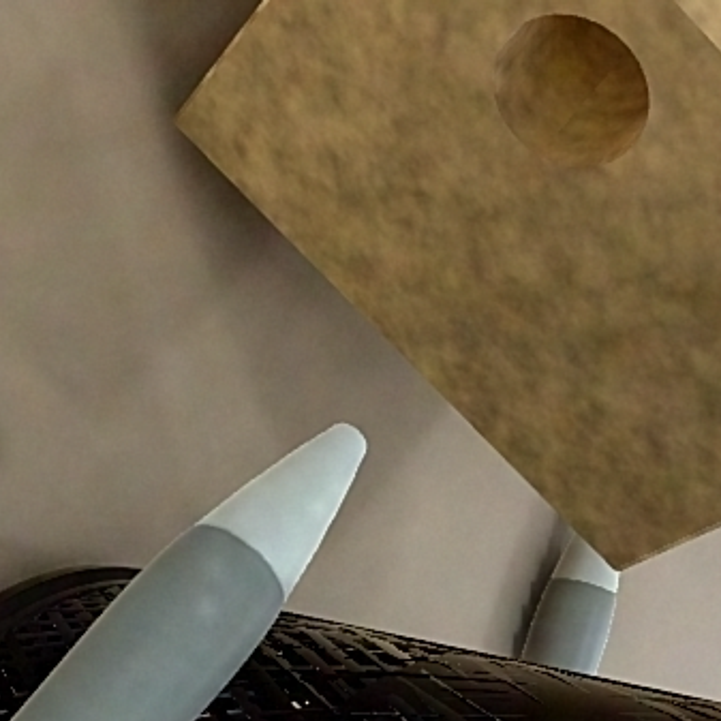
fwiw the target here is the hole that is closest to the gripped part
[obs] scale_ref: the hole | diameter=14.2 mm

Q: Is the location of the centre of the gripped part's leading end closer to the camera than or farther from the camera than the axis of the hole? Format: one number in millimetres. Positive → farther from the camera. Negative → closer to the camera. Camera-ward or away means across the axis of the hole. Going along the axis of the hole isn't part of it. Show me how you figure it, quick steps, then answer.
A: Leading end at [351, 437], hole at [568, 93]
Gap along the axis ≈ 35.1 mm
Pushed straight in, it lands at [559, 188]
Its miss has a component of 78.9 px farther from the camera
Scale that way ≈ 9.58 px/mm
Offset = 78.9 / 9.58 = 8.2 mm
Answer: 8.2
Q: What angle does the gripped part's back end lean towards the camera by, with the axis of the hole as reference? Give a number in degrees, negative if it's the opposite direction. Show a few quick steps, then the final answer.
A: Leading end at [351, 437]
20 mm back along its center line: [201, 606]
If it were straight, that would be at [214, 601]
The difference has a component of 13.4 px farther from the camera
At about 6.43 px/mm, that's 13.4 / 6.43 = 2.1 mm
Its back end leans asin(2.1 / 20) = 6° that way, so its leading end points closer to the camera
Answer: -6
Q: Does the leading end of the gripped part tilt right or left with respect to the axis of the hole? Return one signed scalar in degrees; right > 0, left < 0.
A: 1
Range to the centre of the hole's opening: 15.9 cm
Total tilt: 6°
